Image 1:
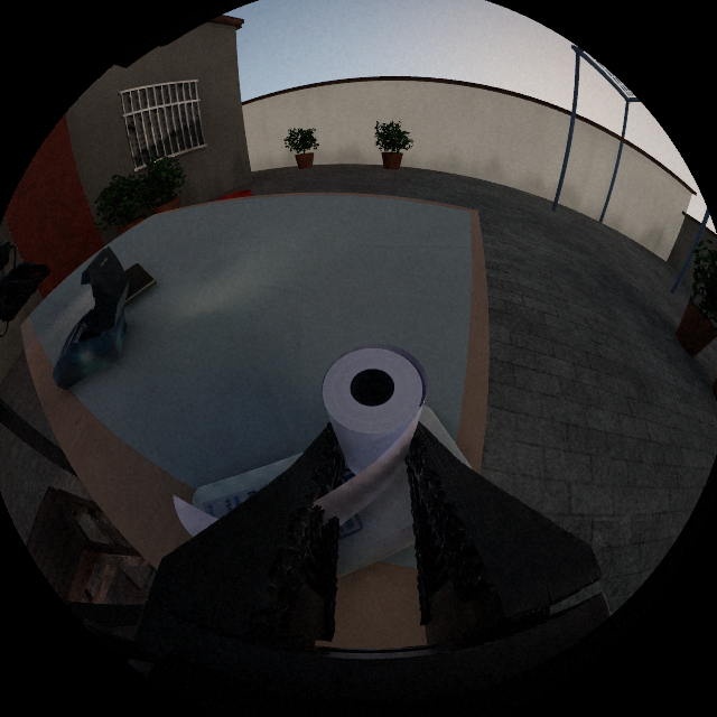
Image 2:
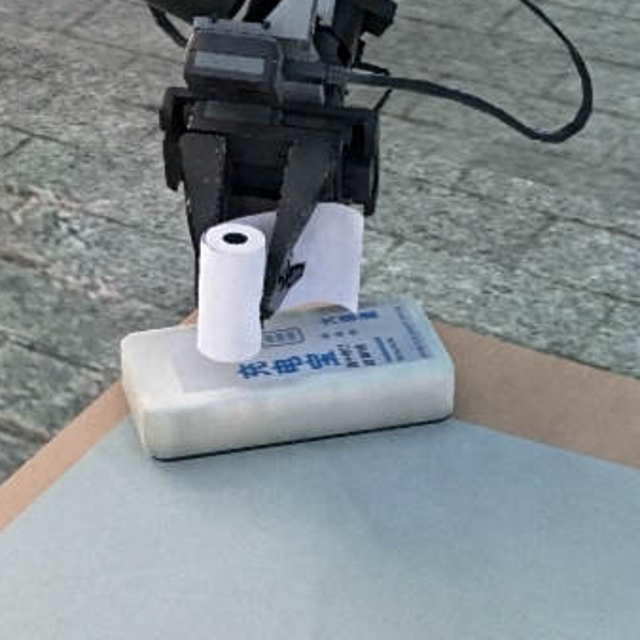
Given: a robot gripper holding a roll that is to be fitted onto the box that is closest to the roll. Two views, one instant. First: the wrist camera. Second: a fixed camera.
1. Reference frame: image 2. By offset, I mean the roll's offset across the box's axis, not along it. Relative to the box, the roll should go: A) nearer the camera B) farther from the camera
B
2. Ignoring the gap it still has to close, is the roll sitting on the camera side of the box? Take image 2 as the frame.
Yes
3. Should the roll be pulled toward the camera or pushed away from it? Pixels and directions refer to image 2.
pushed
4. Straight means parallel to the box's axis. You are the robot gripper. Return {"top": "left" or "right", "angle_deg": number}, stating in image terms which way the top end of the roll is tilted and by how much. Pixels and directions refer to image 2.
{"top": "right", "angle_deg": 3.1}
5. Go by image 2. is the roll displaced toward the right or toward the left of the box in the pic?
toward the left
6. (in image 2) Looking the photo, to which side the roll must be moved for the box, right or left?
Right
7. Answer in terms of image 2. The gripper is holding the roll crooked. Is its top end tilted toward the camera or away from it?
away
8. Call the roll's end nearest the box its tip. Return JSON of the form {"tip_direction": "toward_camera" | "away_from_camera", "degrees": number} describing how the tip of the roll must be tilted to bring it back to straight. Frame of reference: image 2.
{"tip_direction": "away_from_camera", "degrees": 2.4}
